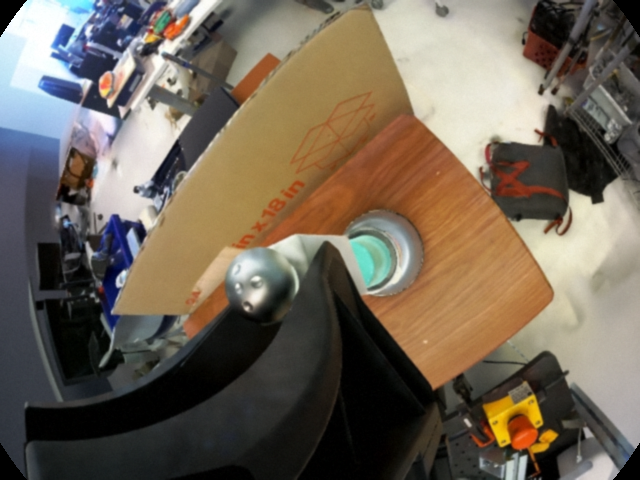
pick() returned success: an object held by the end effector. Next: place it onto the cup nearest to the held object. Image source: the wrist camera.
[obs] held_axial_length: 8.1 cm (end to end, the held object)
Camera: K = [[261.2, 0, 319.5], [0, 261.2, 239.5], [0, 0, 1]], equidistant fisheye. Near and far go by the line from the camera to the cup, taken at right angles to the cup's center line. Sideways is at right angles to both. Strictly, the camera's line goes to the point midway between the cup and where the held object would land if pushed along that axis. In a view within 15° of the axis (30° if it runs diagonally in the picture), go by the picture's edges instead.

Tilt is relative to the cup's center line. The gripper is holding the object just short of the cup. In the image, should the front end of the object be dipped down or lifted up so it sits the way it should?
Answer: up
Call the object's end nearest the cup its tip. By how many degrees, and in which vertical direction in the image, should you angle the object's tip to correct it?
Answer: 4° up
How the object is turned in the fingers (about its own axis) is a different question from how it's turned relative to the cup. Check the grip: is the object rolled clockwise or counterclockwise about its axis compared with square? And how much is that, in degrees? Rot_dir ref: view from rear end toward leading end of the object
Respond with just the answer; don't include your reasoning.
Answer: Clockwise, 1 degree
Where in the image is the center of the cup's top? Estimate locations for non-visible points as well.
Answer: [347, 268]
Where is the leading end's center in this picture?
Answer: [331, 274]
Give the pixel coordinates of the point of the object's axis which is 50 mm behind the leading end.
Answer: [288, 281]
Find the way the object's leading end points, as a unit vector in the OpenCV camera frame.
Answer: [0.39, 0.06, 0.92]
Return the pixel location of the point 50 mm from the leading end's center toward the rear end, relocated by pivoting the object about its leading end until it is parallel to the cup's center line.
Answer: [290, 288]
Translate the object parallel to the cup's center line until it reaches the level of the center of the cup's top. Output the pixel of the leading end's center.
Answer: [347, 268]
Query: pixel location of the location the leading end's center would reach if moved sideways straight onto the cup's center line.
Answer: [331, 273]
